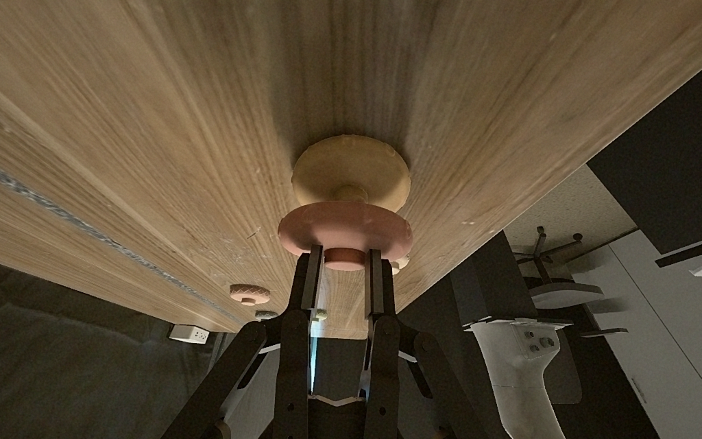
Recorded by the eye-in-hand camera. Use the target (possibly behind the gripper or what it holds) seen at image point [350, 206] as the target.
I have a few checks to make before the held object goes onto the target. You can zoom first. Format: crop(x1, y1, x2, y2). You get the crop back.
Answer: crop(260, 130, 450, 320)
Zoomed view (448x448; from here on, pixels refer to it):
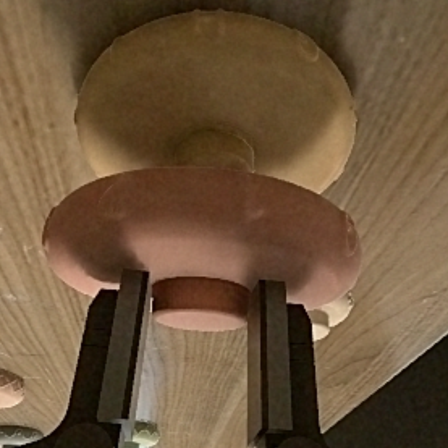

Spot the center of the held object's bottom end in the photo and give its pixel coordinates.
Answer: (205, 230)

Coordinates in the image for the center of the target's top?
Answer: (213, 178)

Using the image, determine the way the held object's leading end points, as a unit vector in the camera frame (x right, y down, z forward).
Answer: [0.05, -0.91, 0.41]

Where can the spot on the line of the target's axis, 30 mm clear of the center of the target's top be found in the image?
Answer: (209, 258)

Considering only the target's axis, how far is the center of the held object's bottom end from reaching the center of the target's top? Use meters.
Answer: 0.025 m

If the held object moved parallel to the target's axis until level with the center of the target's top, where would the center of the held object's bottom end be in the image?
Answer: (208, 162)

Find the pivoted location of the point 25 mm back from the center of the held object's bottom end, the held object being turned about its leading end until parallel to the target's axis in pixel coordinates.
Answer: (201, 311)

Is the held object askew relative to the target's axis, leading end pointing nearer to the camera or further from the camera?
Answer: nearer

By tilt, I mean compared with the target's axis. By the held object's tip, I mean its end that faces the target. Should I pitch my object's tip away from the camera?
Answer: Yes.

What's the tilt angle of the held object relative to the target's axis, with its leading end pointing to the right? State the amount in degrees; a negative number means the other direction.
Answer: 1

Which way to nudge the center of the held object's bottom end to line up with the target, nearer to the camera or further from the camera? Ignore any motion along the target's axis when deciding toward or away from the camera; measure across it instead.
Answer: further

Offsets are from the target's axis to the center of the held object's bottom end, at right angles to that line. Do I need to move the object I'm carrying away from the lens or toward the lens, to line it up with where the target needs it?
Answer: I need to move it away from the lens.
